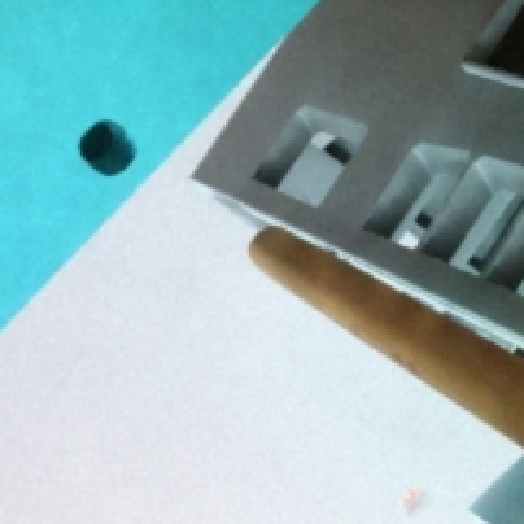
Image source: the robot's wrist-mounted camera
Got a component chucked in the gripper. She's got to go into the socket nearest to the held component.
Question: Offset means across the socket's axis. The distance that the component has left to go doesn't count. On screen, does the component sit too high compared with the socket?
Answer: No
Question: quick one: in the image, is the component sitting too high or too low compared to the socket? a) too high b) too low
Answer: b
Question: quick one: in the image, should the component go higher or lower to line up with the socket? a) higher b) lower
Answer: a
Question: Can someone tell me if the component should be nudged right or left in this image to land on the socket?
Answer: It should be nudged left.
